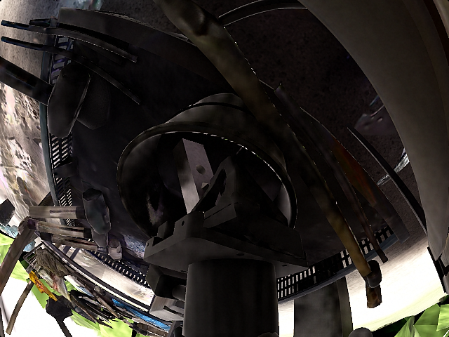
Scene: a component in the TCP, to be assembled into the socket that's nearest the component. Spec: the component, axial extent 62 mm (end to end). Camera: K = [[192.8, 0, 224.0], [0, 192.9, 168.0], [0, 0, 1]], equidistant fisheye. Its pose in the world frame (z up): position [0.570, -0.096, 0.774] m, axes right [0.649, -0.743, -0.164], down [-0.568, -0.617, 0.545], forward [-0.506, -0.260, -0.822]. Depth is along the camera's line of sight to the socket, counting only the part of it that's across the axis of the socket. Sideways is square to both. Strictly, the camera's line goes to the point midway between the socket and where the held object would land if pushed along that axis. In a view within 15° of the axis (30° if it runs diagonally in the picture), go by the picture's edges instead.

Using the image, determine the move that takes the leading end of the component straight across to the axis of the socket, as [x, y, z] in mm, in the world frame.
[0.0, 3.6, 5.5]
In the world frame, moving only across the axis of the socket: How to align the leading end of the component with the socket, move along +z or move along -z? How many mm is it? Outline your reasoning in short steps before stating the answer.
Move down in the image ≈ -1.6 mm, along [0.00, -0.94, 0.33]
Move farther from the camera ≈ -6.3 mm, along [0.00, -0.33, -0.94]
z: -1.6 × 0.33 + -6.3 × -0.94 = 5.4 mm
So: +z, 5.4 mm
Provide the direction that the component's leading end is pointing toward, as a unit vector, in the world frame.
[-0.97, -0.08, 0.25]
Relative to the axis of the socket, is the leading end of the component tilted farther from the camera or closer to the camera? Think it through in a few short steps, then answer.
Leading end at (213, 184)
30 mm back along its center line: (232, 162)
If it were straight, that would be at (234, 167)
The difference has a component of 3.1 px farther from the camera
At about 0.5 px/mm, that's 3.1 / 0.5 = 6.2 mm
Its back end leans asin(6.2 / 30) = 12° that way, so its leading end points closer to the camera
So: closer
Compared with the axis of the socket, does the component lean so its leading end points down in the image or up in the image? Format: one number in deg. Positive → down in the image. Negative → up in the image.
9
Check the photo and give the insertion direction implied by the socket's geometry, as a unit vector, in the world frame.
[-1.00, 0.00, 0.00]
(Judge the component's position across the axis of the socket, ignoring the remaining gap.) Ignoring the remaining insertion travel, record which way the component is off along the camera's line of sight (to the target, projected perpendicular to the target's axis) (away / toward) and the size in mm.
Away, 6.3 mm
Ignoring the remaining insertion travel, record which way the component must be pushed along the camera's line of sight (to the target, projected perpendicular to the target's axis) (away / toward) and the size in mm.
Toward, 6.3 mm
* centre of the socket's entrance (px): (206, 188)
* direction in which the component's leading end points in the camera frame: [-0.61, 0.73, 0.31]
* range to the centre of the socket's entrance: 19.0 cm
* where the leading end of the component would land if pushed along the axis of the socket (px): (210, 187)
